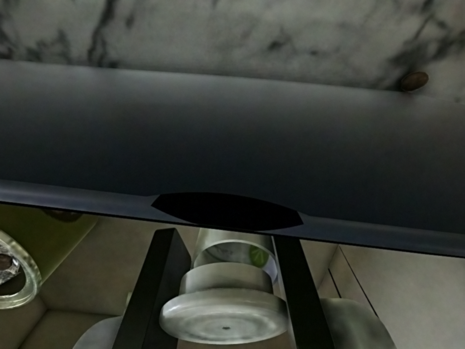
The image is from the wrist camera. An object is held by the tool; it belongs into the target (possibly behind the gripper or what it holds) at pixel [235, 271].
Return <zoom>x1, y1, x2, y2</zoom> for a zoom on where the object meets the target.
<zoom>110, 170, 280, 340</zoom>
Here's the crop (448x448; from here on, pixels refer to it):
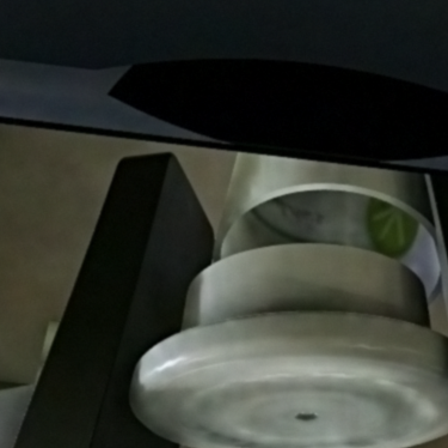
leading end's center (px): [306, 303]
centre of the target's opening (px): [329, 267]
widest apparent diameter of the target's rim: 220 px
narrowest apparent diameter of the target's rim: 141 px
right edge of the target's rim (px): [440, 275]
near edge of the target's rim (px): [335, 188]
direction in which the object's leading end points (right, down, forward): [-0.02, -0.64, 0.77]
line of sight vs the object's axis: 67.4°
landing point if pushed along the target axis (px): [310, 256]
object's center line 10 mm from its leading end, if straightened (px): [299, 398]

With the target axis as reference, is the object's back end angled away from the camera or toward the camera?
away

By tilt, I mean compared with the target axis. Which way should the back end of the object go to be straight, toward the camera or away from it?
Toward the camera, by 9.8°.

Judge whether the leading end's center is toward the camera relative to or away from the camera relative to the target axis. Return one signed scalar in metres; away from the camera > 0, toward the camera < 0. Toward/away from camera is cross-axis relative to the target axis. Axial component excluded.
-0.0018

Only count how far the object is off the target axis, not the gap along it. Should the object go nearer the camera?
No

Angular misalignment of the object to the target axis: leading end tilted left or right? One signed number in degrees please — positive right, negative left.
-4.0

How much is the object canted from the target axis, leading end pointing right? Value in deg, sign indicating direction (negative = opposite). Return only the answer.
-4.0
